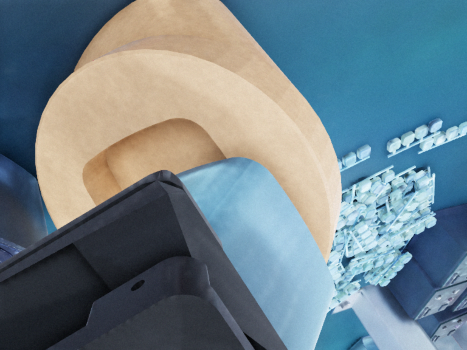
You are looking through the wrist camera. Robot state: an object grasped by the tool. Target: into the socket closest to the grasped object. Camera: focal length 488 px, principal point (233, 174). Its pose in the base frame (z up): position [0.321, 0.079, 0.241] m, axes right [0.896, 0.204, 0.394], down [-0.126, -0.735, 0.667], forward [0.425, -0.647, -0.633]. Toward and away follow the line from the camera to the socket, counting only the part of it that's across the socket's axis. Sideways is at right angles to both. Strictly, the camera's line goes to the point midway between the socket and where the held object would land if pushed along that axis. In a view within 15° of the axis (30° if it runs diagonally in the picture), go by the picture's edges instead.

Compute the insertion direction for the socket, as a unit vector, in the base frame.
[0.69, -0.12, -0.72]
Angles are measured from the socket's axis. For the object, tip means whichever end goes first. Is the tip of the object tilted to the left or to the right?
The tip is tilted to the right.
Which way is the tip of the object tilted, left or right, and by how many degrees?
Right, 4 degrees
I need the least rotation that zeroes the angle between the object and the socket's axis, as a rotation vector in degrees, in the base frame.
[-3, 5, -3]
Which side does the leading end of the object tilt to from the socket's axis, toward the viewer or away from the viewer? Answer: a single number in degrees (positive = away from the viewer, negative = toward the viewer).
-5
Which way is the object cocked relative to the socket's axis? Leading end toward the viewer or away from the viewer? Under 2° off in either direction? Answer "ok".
toward
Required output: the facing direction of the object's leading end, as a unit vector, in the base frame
[0.75, -0.05, -0.66]
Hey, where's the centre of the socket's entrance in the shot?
(172, 209)
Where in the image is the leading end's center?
(231, 245)
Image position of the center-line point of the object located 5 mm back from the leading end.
(226, 252)
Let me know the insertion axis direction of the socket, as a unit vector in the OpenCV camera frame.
[0.31, -0.47, 0.83]
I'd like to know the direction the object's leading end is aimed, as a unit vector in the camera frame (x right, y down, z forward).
[0.40, -0.50, 0.77]
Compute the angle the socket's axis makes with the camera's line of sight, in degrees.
42°
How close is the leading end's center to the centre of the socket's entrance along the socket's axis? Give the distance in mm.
15.7 mm
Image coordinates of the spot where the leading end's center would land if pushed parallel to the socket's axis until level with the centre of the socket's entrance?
(242, 224)
